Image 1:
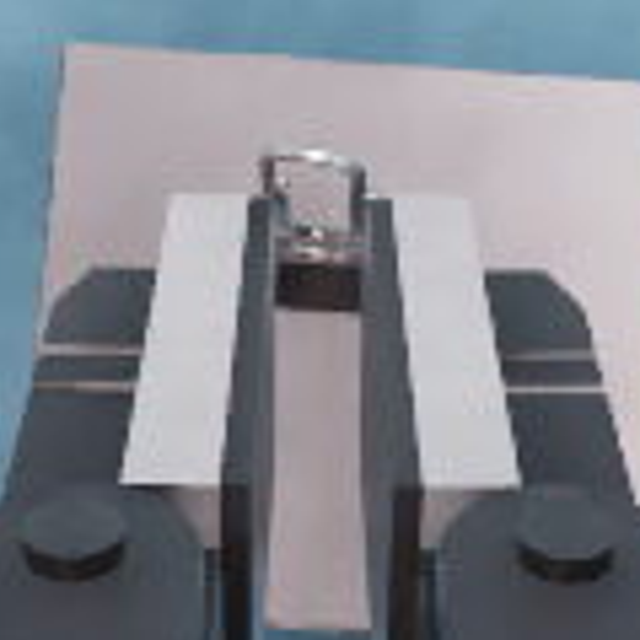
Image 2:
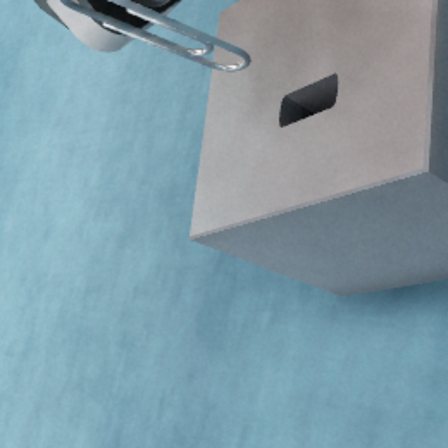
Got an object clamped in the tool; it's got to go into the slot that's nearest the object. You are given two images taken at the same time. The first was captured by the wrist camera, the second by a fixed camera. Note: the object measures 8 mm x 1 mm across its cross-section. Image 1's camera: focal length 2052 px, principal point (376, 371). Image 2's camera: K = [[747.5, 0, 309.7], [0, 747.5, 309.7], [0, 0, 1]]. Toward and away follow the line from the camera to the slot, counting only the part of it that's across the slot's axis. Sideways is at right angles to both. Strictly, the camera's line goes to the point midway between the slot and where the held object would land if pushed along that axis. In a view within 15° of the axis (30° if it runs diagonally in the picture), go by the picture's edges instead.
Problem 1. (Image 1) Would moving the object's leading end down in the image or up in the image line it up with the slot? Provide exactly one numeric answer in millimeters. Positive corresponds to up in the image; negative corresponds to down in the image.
-0.3
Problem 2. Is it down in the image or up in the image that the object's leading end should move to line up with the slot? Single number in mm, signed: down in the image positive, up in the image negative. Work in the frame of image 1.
0.3
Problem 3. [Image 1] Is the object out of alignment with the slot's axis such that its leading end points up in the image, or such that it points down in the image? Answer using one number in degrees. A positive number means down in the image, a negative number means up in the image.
5
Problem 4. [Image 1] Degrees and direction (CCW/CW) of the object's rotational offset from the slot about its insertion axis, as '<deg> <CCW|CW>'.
6 CW
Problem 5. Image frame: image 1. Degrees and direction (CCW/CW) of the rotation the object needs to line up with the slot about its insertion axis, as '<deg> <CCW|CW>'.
6 CCW
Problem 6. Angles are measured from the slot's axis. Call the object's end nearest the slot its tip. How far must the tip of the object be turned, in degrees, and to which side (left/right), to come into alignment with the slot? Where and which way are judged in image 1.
5 degrees, right
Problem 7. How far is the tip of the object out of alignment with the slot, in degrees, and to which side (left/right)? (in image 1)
5 degrees, left
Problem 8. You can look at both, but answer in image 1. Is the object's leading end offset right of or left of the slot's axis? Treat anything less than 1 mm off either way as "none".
none
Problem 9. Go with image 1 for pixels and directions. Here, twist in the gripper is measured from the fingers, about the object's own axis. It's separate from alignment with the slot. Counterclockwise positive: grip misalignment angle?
-10°
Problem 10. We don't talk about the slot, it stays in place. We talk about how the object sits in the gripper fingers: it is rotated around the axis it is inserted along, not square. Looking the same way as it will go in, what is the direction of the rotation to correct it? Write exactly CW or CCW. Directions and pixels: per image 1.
CCW
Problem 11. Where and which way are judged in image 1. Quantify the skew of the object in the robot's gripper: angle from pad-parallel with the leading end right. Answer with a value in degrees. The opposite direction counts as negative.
0
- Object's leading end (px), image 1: (317, 253)
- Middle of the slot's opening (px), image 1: (326, 276)
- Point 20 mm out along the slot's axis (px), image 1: (301, 244)
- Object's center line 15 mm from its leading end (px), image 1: (317, 205)
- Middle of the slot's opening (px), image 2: (307, 101)
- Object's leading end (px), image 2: (245, 66)
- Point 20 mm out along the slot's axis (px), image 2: (209, 40)
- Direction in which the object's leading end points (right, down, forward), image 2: [0.75, 0.13, 0.64]
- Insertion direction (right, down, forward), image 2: [0.69, 0.24, 0.68]
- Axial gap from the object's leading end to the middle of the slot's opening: 12.7 mm
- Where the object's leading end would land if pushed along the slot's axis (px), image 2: (305, 103)
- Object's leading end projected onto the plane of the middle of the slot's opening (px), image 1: (332, 273)
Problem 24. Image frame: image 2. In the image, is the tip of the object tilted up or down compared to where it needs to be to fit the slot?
up
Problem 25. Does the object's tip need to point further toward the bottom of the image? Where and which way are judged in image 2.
Yes
